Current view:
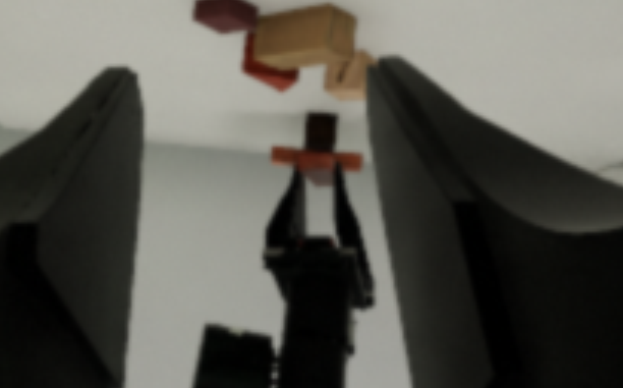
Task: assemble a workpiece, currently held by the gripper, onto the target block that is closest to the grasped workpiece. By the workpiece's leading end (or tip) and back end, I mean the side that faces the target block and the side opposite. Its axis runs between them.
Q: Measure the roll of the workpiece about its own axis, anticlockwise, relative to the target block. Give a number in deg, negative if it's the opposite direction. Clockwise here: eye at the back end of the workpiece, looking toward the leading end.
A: 13.1
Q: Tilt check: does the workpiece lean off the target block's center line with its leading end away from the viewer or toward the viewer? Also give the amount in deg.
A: 2.3° away
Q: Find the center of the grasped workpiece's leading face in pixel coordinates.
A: [322, 163]
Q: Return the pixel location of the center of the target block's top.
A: [319, 146]
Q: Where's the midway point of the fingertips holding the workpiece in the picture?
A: [319, 170]
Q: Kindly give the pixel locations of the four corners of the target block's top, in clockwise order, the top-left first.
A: [304, 141], [336, 144], [334, 150], [303, 147]
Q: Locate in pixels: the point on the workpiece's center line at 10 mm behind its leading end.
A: [322, 173]
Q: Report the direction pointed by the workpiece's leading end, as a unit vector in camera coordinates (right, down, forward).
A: [0.01, -0.95, 0.32]
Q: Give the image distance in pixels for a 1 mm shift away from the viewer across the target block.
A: 0.2
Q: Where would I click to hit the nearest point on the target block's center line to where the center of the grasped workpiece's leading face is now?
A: [318, 162]
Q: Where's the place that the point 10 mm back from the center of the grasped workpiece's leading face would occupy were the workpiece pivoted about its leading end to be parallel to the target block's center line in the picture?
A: [321, 173]
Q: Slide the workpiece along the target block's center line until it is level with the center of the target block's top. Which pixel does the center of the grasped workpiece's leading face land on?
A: [323, 147]
